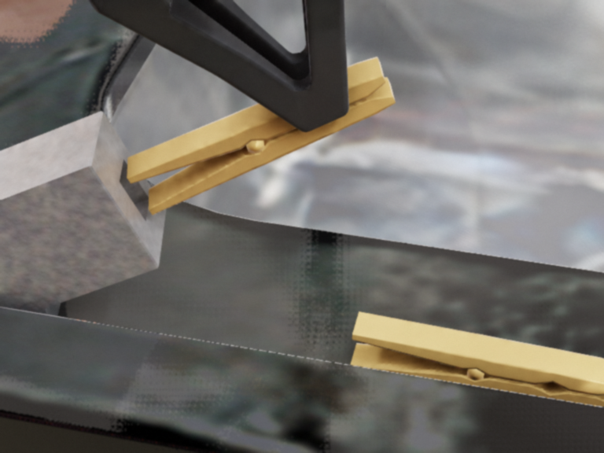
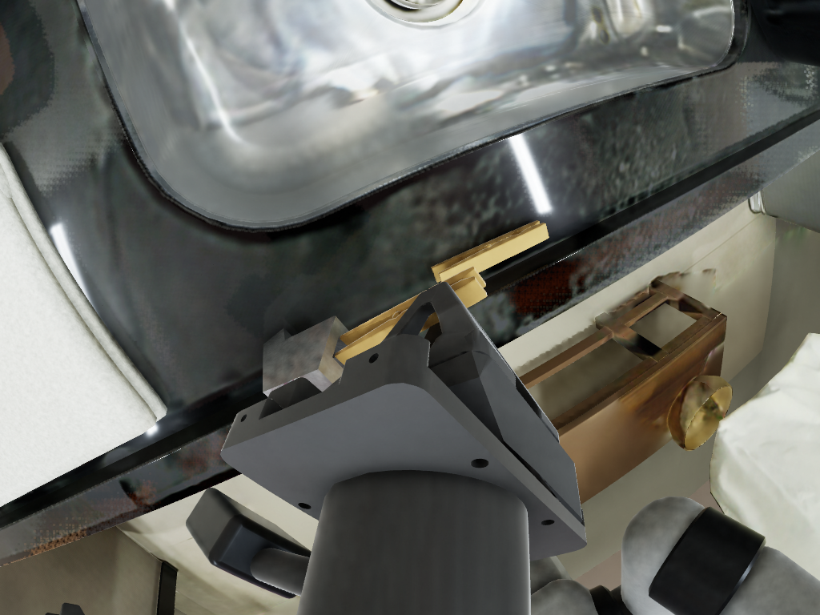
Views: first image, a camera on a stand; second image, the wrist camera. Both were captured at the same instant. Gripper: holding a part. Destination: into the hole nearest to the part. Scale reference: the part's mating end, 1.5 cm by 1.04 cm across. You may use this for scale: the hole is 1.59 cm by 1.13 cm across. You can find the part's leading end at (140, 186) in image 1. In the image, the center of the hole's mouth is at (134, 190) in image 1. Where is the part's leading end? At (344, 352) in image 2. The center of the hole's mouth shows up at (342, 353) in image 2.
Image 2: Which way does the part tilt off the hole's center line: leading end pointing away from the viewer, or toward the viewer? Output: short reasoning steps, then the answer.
Leading end at (344, 352)
50 mm back along its center line: (426, 309)
If it were straight, that would be at (430, 315)
The difference has a component of 2.0 px toward the viewer
At about 0.76 px/mm, that's 2.0 / 0.76 = 2.6 mm
Its rear end leans asin(2.6 / 50) = 3° that way, so its leading end points away from the viewer
Final answer: Away

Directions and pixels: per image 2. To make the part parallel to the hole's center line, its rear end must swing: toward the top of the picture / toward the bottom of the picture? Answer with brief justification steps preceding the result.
Leading end at (344, 352)
50 mm back along its center line: (426, 309)
If it were straight, that would be at (430, 315)
The difference has a component of 6.8 px toward the top of the picture
At about 2.22 px/mm, that's 6.8 / 2.22 = 3.1 mm
Its rear end leans asin(3.1 / 50) = 4° that way, so its leading end points toward the bottom of the picture
Final answer: Down

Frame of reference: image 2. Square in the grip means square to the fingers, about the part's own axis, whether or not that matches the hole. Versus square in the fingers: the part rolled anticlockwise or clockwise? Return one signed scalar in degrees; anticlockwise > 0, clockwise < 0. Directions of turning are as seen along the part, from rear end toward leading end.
+2

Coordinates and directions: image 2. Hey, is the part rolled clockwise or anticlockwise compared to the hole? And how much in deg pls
Anticlockwise, 1°
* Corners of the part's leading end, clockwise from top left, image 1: (127, 157), (152, 194), (152, 215), (126, 177)
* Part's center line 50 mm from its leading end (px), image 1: (295, 119)
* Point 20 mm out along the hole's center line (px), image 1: (195, 167)
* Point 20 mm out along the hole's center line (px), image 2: (374, 340)
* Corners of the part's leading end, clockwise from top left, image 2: (340, 335), (353, 348), (348, 369), (334, 356)
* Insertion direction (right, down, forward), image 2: [-0.85, 0.38, 0.38]
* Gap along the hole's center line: 1.8 mm
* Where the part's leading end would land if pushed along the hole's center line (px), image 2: (341, 353)
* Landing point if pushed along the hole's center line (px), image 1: (134, 188)
